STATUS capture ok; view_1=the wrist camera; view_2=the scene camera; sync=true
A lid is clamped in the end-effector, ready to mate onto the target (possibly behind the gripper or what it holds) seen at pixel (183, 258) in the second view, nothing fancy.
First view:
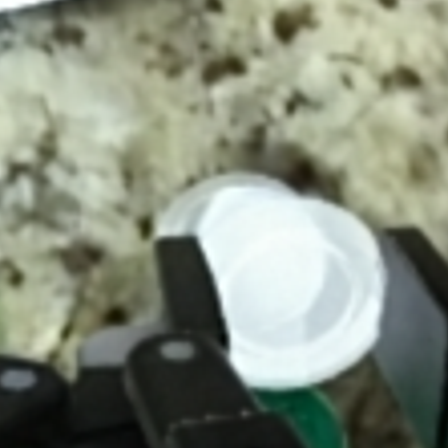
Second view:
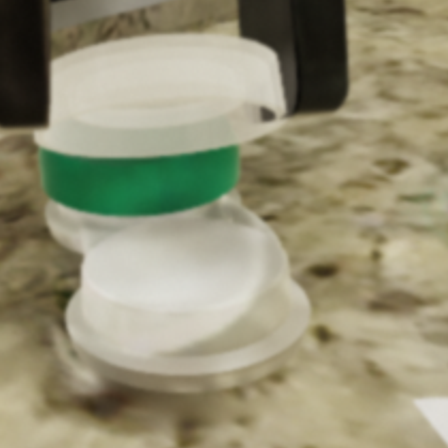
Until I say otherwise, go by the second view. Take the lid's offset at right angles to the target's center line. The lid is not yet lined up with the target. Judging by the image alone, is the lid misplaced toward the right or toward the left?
Toward the left

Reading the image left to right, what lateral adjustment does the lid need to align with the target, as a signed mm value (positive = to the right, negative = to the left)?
+2 mm

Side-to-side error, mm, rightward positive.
-2 mm

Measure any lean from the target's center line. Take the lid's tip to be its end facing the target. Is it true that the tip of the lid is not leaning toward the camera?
No

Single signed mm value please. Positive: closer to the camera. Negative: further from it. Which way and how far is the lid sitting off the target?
-3

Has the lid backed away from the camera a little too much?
Yes

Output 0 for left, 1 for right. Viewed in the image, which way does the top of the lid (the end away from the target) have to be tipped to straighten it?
1

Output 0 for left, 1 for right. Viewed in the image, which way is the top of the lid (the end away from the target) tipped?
0
